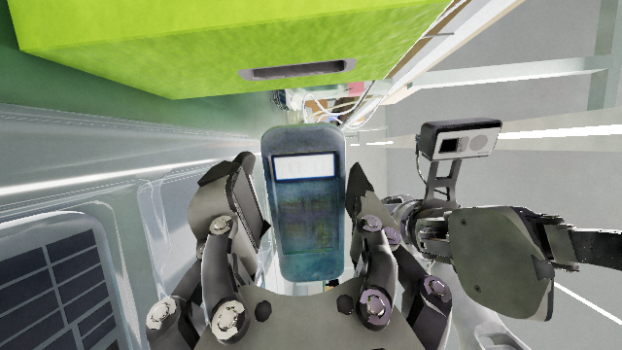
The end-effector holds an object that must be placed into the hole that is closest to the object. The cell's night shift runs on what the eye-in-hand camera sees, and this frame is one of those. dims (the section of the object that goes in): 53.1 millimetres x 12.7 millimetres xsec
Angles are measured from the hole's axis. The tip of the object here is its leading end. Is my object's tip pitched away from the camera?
No.
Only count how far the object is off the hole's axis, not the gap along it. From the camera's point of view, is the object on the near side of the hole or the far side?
The far side.
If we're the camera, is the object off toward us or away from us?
away from us
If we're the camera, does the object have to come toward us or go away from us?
toward us
